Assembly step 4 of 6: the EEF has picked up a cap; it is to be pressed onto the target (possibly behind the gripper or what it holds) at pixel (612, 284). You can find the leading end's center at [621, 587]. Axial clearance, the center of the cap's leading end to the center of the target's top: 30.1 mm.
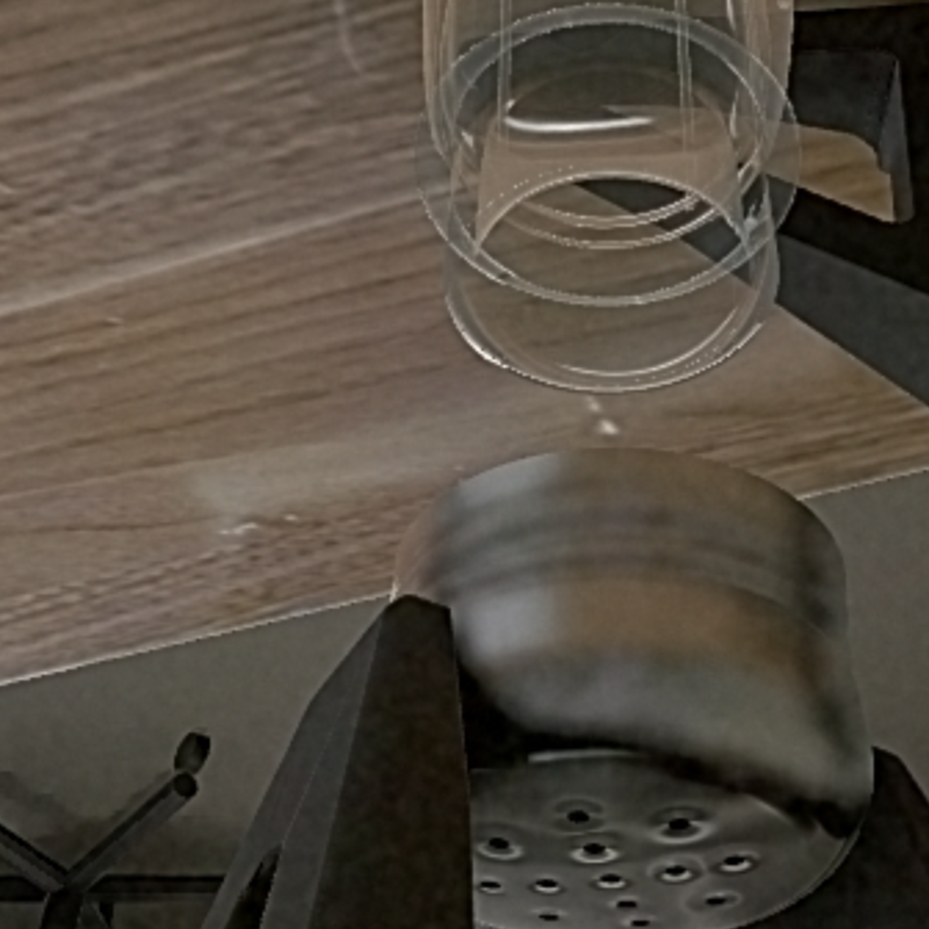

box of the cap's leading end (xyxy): [395, 445, 843, 702]
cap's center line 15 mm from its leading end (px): [614, 781]
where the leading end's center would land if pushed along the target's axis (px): [613, 298]
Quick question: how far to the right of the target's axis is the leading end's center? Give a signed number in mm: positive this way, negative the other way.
0.1
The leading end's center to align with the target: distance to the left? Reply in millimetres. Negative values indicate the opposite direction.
0.1
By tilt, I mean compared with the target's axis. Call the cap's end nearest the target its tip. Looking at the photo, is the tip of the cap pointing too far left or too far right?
It's pointing too far right.
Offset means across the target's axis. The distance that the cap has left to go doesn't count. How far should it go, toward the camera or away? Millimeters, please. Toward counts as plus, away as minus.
+1.8 mm
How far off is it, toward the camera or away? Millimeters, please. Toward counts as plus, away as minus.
-1.8 mm
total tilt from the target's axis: 3°
